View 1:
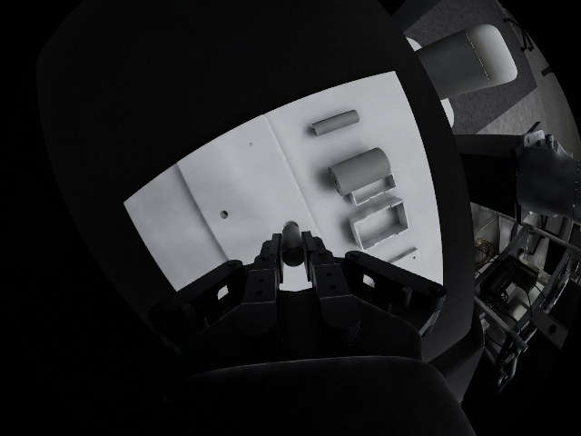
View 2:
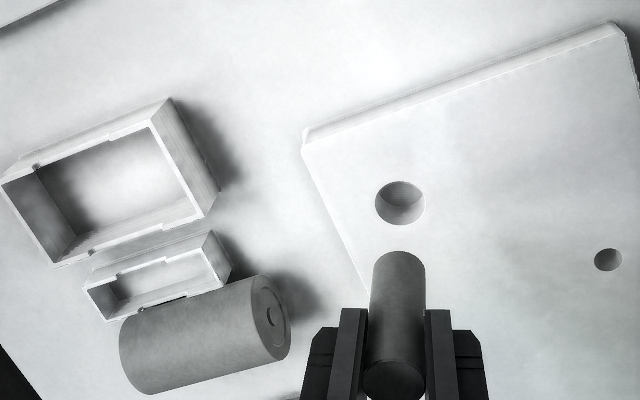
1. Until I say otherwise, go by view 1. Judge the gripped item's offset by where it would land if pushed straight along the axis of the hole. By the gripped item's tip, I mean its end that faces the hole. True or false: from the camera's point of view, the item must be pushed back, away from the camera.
True
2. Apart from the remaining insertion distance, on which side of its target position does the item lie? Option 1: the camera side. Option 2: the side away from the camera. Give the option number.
1
